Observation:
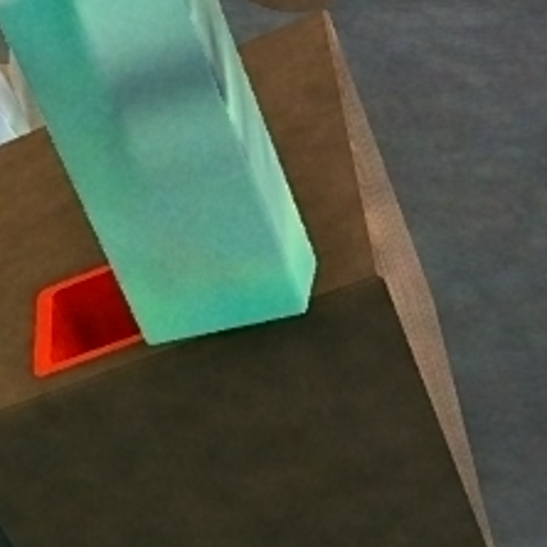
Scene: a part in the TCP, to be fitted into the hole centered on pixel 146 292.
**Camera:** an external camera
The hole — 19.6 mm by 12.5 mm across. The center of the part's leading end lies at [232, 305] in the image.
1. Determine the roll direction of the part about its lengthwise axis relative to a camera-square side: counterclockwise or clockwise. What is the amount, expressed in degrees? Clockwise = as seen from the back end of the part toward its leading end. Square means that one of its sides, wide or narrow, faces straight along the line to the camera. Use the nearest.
clockwise, 22°
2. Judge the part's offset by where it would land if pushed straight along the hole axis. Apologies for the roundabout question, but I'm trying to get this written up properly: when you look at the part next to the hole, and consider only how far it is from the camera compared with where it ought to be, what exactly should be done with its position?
Move it farther from the camera
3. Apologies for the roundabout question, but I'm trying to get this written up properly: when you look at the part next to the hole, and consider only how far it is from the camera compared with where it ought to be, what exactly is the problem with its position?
It's too close to the camera
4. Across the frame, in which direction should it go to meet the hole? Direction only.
left
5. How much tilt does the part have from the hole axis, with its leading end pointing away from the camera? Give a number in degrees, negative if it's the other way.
-1
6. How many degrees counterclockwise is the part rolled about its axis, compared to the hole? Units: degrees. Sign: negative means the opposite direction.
-12
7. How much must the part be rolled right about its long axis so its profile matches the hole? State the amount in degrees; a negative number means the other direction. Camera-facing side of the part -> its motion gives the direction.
12
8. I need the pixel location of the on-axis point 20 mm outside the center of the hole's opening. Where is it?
[59, 116]
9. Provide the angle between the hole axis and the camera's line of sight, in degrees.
59°
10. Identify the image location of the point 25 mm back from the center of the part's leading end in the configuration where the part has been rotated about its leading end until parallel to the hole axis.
[120, 59]
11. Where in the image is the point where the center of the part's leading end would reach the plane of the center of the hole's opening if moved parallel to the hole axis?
[243, 331]
